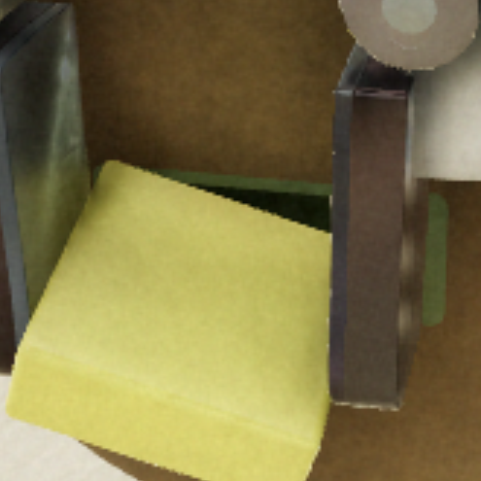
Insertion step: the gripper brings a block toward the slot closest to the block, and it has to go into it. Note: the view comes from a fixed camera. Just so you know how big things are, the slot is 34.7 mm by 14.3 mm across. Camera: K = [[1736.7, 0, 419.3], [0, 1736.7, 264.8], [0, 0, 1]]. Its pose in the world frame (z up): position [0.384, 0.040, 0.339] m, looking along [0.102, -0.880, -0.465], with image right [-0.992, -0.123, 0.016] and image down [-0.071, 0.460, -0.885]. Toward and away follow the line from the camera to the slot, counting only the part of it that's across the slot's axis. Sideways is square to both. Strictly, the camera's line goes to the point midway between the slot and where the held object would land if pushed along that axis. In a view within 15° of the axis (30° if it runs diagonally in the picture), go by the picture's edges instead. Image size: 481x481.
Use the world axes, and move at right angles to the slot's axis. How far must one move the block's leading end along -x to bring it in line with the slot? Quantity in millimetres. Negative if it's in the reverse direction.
+3.3

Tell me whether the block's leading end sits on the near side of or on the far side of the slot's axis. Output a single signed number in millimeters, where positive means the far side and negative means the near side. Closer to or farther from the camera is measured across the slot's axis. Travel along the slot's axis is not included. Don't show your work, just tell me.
-1.8

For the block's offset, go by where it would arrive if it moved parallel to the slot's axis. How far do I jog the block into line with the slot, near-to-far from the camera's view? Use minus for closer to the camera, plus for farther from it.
+1.8 mm

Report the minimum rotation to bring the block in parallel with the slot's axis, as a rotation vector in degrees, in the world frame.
[13, -1, -1]

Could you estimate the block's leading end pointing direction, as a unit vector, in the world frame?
[-0.02, -0.97, 0.23]

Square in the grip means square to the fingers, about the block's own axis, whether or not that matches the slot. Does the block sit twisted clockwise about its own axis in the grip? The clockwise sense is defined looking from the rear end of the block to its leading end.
Yes

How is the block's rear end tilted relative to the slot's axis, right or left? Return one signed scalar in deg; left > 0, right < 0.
-7

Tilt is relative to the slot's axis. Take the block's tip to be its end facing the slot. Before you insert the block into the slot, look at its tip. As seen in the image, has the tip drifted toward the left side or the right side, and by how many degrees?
The left side, 7 degrees

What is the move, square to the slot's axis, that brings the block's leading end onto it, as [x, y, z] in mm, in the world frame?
[-3.3, 0.1, -3.7]

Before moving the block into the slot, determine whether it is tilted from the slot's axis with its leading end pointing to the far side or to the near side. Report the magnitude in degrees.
11 degrees to the near side

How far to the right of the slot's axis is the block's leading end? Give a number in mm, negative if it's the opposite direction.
-4.6

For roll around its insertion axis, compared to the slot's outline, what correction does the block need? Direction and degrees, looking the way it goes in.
Counterclockwise 19°

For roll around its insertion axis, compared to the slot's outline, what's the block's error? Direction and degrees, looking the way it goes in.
Clockwise 19°
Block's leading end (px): [230, 233]
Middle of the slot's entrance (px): [269, 245]
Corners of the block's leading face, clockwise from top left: [107, 153], [373, 244], [346, 309], [89, 222]
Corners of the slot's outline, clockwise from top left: [123, 177], [415, 204], [413, 312], [130, 284]
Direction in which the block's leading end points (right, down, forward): [0.15, -0.65, 0.75]
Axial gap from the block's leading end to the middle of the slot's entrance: 4.9 mm
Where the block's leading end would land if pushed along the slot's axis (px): [240, 214]
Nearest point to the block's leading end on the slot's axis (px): [258, 264]
